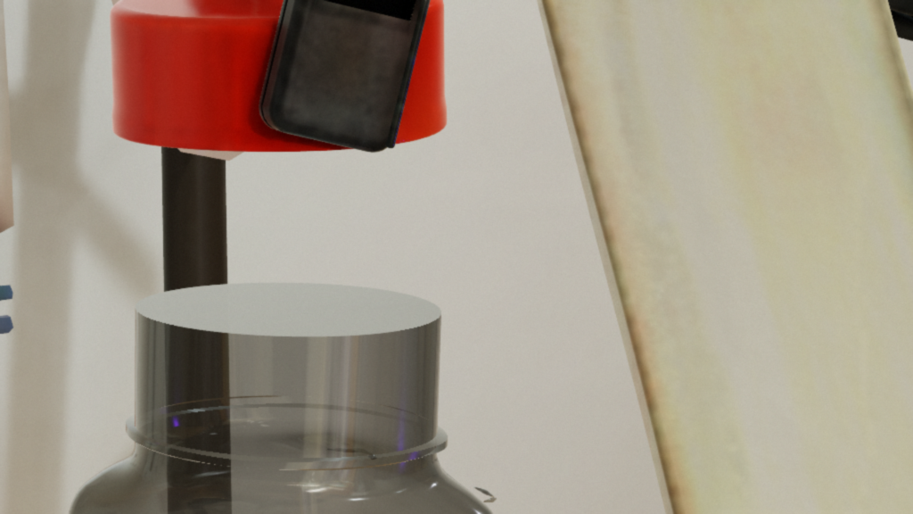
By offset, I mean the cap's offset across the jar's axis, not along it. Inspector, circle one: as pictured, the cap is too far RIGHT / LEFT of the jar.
Left
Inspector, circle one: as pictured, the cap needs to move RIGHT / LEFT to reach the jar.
Right
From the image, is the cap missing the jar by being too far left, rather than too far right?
Yes
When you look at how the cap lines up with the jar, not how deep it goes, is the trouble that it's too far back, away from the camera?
Yes
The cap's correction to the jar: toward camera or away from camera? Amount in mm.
Toward camera, 12.3 mm.
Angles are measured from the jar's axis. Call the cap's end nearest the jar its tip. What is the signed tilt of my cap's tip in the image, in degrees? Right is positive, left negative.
3°
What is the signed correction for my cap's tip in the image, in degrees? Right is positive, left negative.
-3°
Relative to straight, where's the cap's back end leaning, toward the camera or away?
It's leaning toward the camera.
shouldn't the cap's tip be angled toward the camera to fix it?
yes
